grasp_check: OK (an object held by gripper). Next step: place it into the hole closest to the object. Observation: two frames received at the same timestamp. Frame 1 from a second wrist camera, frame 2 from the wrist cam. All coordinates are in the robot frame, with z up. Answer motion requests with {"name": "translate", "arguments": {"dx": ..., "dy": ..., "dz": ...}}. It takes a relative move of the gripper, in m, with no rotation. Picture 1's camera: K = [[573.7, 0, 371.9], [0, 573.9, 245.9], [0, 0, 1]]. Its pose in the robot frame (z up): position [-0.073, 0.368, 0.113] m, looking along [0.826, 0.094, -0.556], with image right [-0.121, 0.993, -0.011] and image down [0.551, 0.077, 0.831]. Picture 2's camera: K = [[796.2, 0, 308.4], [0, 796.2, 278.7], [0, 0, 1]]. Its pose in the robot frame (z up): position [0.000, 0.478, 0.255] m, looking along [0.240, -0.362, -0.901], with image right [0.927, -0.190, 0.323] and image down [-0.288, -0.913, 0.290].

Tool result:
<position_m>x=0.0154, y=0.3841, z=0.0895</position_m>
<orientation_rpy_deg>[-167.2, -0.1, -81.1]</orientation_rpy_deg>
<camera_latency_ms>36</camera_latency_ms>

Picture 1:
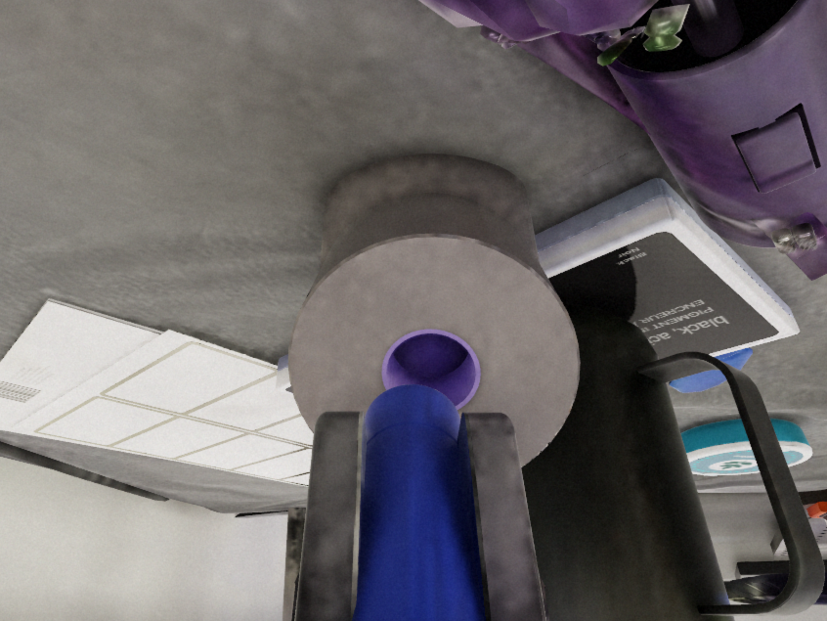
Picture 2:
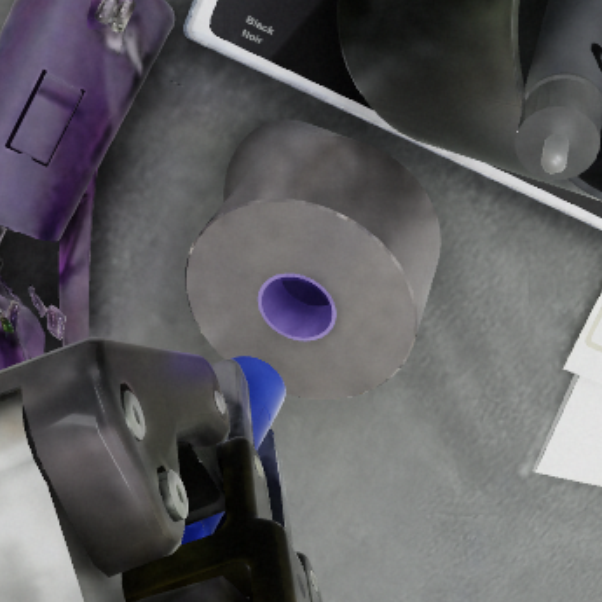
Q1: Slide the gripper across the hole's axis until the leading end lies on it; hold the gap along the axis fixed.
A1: {"name": "translate", "arguments": {"dx": 0.0029, "dy": 0.0041, "dz": 0.0031}}
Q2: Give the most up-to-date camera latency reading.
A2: 36 ms
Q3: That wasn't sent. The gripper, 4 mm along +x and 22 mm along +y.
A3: {"name": "translate", "arguments": {"dx": 0.0040, "dy": 0.0220, "dz": 0.0000}}
